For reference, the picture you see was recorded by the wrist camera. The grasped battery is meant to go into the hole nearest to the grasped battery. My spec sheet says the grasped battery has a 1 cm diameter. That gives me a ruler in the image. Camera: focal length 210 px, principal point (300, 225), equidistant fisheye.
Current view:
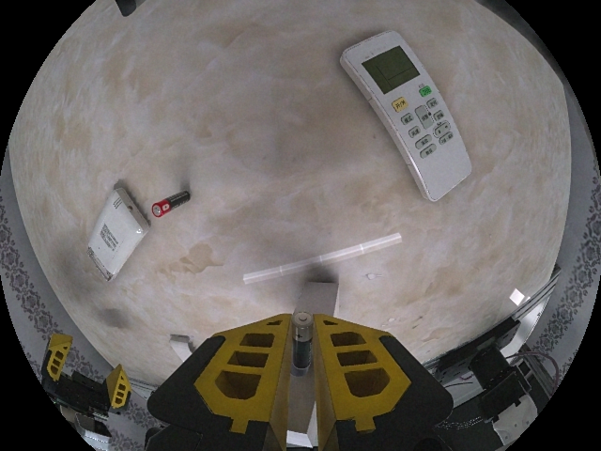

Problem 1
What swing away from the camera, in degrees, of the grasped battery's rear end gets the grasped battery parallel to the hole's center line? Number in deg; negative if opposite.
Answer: 6
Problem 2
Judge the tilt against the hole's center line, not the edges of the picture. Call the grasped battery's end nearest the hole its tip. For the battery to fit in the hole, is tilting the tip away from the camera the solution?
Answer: No
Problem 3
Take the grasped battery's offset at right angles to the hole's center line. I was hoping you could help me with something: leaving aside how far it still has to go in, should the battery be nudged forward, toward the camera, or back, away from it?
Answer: forward
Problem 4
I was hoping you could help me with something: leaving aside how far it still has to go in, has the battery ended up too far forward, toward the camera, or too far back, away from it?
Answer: back
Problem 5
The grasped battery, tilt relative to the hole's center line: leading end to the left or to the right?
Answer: left
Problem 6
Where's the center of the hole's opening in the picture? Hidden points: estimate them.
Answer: (298, 368)
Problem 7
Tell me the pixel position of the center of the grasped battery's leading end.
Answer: (301, 363)
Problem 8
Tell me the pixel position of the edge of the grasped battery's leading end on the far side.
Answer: (300, 355)
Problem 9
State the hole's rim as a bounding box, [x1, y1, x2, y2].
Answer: [289, 361, 307, 376]
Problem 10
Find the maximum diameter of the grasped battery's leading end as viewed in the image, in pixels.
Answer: 18
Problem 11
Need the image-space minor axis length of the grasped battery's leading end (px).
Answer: 15
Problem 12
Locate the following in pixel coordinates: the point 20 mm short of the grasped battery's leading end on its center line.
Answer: (302, 345)
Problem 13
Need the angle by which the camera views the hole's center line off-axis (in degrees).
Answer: 31
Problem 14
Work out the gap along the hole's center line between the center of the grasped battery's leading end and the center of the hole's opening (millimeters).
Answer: 3
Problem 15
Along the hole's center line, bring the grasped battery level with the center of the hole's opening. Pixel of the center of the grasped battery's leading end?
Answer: (302, 365)
